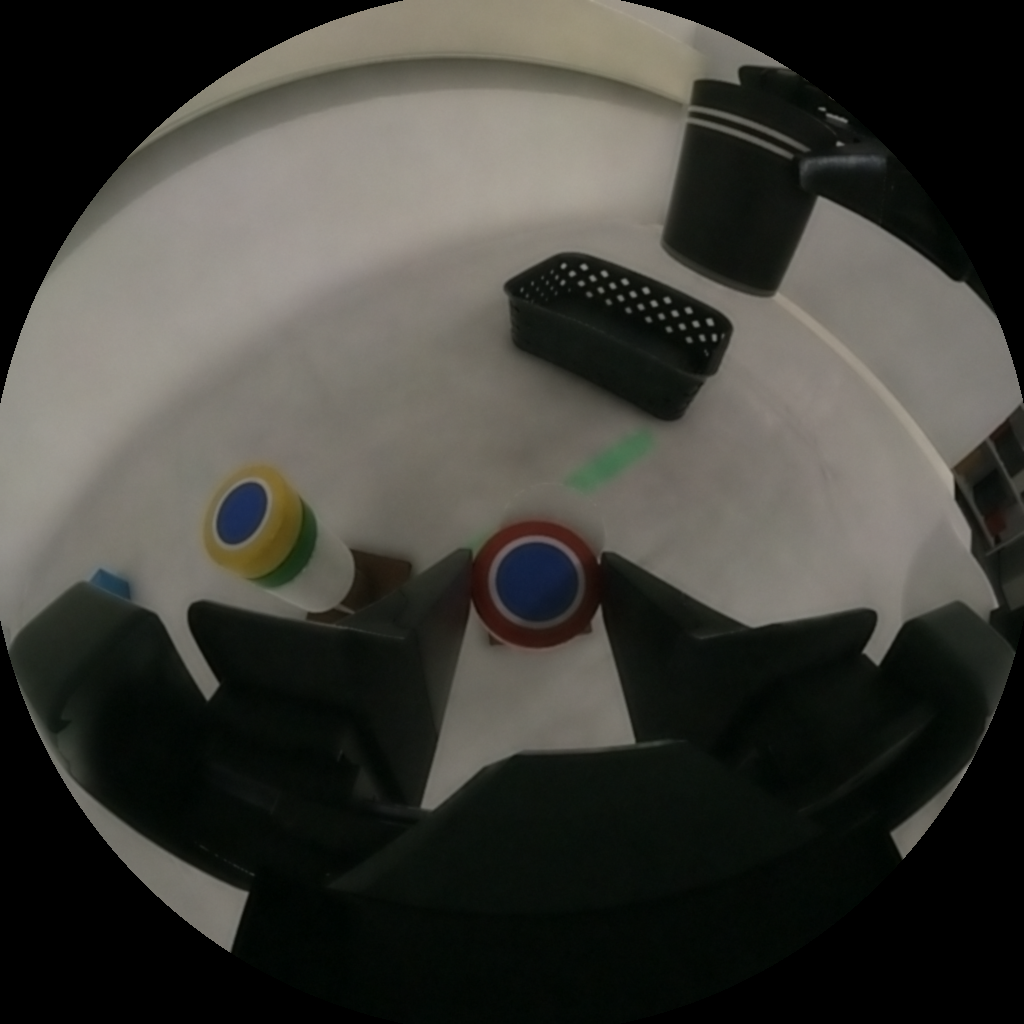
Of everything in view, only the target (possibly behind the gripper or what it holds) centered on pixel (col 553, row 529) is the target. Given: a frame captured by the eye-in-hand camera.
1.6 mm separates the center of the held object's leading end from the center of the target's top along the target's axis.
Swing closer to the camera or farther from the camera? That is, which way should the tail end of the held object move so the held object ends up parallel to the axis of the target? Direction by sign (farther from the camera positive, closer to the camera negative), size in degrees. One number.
0
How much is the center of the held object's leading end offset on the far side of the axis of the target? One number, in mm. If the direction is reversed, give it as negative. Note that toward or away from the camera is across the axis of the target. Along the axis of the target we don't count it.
-24.5
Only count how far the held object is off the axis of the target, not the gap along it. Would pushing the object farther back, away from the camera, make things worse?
No
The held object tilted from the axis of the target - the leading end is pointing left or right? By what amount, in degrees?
0 deg
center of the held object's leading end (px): (533, 591)
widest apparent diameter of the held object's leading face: 121 px
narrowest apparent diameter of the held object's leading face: 116 px
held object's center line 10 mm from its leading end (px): (536, 583)
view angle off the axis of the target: 25 deg
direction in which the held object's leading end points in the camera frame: [-0.02, 0.44, 0.90]
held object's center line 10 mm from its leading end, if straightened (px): (536, 583)
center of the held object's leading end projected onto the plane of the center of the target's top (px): (533, 592)
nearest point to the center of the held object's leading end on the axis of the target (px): (554, 527)
